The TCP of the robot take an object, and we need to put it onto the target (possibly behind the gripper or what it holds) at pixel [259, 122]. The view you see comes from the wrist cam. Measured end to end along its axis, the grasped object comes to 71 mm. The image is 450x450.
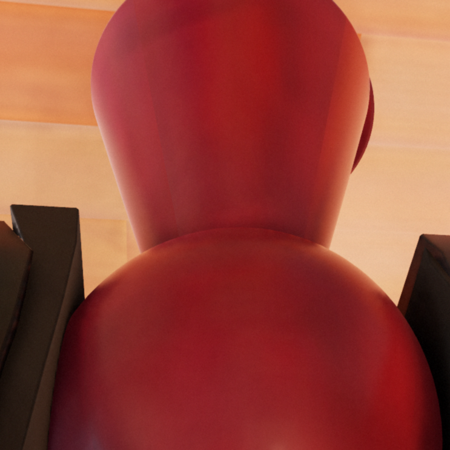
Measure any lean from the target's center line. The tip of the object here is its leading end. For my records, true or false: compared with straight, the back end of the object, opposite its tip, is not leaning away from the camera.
False
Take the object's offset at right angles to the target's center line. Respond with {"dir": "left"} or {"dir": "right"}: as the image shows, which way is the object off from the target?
{"dir": "left"}
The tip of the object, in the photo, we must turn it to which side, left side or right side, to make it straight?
left
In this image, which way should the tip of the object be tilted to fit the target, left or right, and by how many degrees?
Left, 2 degrees
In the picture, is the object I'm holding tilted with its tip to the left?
No
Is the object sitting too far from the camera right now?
No
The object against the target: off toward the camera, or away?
toward the camera
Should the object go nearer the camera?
No
